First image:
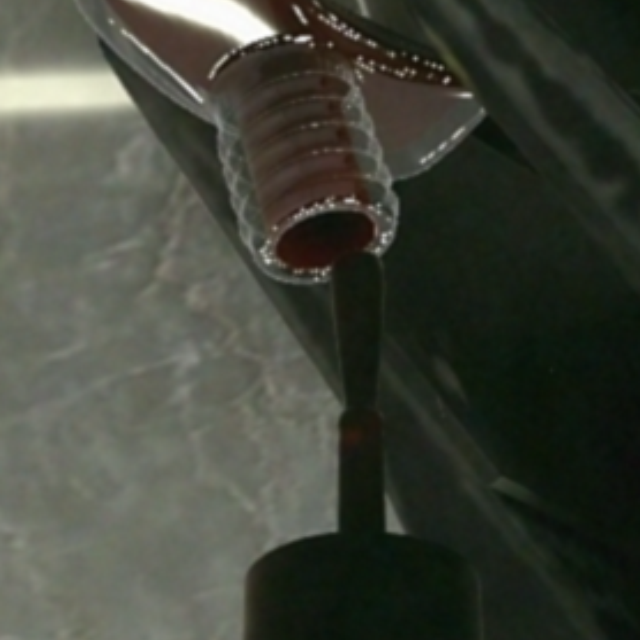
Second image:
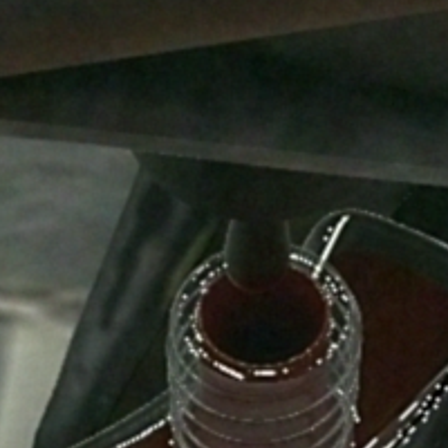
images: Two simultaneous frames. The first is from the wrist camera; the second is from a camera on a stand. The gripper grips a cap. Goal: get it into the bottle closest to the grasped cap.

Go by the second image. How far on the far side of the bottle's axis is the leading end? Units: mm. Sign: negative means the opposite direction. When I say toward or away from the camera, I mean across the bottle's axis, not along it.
1.8

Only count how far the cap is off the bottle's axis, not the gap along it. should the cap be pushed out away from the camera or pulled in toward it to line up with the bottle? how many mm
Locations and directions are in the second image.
pulled in toward the camera, 1.8 mm

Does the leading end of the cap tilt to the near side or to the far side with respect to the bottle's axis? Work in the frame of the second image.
Far side

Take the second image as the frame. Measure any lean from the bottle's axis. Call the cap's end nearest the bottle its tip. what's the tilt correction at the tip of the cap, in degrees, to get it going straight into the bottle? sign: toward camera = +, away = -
+13°

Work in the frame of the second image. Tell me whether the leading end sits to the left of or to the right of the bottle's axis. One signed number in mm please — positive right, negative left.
-0.5

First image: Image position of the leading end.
[357, 258]

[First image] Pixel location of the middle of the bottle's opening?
[325, 241]

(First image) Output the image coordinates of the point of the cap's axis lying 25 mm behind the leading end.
[359, 583]

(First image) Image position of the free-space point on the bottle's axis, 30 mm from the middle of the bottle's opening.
[425, 628]

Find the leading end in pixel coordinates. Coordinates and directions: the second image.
[256, 267]

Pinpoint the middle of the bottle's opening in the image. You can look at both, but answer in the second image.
[263, 312]

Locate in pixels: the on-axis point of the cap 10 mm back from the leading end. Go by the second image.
[259, 202]

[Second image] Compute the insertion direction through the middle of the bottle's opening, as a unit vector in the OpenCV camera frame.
[0.14, 0.43, 0.89]

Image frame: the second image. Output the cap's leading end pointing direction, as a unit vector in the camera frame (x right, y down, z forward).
[0.16, 0.22, 0.96]

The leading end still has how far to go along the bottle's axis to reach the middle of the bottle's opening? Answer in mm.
2.2 mm

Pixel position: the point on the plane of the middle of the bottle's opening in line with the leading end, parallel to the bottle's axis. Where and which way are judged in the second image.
[255, 287]

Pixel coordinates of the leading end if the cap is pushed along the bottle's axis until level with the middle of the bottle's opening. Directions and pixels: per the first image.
[350, 234]
